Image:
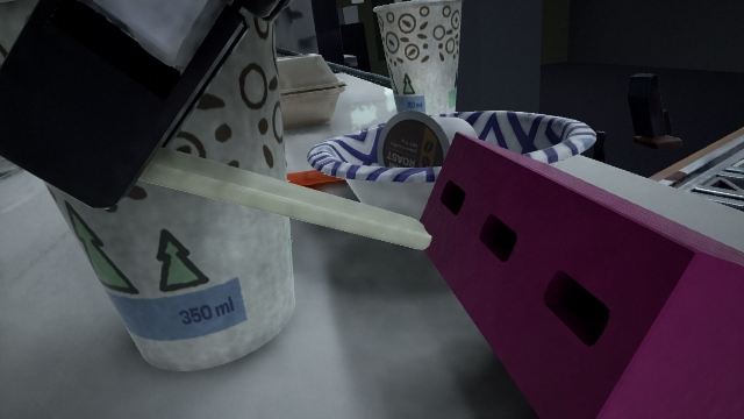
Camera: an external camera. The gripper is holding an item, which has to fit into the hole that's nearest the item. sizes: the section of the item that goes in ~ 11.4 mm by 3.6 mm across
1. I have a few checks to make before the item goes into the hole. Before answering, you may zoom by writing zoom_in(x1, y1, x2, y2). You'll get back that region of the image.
zoom_in(230, 59, 590, 419)
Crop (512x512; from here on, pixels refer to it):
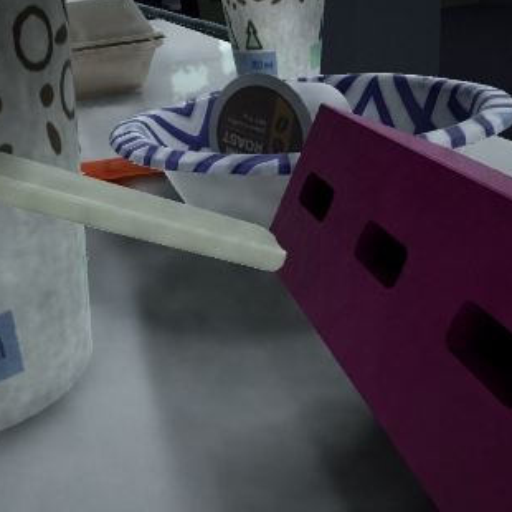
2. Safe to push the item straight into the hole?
Not yet. Move the item 4.1 mm toward the top of the picture. Then push it straight in.
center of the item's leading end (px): (277,251)
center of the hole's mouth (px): (379,252)
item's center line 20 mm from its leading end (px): (150,216)
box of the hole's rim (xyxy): [351, 216, 411, 293]
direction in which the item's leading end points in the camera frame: [0.93, 0.26, 0.28]
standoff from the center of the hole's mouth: 17.2 mm
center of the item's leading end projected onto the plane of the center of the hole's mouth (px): (374,278)
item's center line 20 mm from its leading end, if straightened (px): (150,215)
